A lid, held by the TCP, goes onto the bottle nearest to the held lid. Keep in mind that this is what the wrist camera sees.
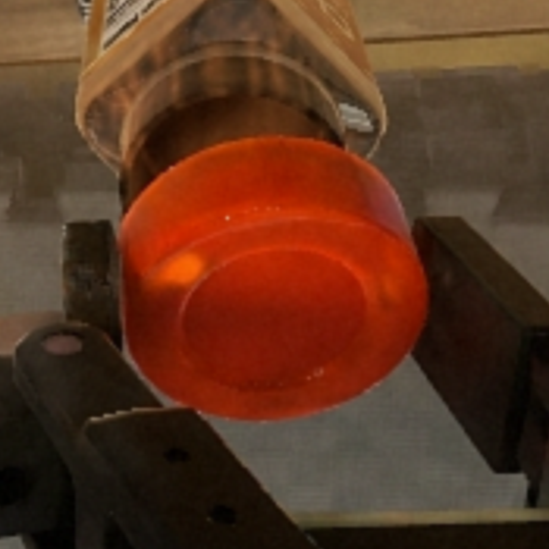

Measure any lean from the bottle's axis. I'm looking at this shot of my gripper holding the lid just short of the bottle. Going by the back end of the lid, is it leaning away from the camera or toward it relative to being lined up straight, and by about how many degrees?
Away from the camera, 7°
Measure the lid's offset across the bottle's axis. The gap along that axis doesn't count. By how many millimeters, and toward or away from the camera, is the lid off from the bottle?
4.2 mm away from the camera.
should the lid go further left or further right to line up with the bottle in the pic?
further left
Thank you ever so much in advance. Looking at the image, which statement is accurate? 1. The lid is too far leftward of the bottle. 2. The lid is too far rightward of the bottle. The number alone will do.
2
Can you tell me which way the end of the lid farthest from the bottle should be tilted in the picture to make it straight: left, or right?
Left
